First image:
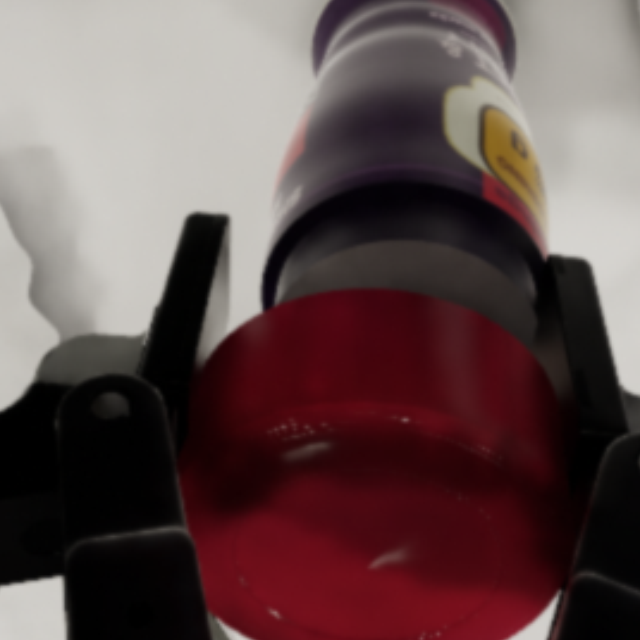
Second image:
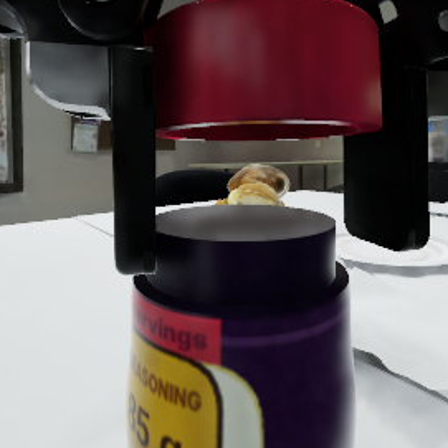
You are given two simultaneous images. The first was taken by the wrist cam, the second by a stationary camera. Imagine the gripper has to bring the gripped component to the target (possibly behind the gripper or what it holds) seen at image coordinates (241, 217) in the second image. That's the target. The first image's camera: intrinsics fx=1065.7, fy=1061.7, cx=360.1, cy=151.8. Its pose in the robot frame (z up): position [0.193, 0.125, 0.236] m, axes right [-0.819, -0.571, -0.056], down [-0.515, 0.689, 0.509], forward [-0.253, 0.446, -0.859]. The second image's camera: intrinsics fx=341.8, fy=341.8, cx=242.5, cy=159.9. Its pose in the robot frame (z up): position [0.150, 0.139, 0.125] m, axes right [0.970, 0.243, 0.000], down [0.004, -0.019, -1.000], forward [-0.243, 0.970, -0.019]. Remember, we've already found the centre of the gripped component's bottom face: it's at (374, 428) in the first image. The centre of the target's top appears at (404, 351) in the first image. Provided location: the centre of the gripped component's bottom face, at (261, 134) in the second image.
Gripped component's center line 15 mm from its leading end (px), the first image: (369, 518)
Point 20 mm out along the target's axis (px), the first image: (401, 448)
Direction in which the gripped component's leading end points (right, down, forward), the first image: [0.05, -0.53, 0.84]
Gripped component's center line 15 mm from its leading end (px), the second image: (260, 67)
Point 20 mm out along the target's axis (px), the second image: (241, 130)
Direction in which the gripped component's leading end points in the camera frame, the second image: [0.02, 1.00, -0.01]
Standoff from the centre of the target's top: 19.1 mm
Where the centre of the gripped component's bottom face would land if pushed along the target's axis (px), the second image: (261, 218)
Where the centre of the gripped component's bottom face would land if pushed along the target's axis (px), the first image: (379, 337)
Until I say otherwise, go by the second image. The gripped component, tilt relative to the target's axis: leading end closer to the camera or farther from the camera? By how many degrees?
1 deg closer
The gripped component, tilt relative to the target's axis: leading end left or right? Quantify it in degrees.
1 deg right
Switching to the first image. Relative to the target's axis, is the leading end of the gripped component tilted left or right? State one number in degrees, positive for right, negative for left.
0
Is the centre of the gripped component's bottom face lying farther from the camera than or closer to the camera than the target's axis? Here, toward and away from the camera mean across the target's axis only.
Closer
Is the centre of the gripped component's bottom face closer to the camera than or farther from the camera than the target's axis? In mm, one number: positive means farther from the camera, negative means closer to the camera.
-2.6
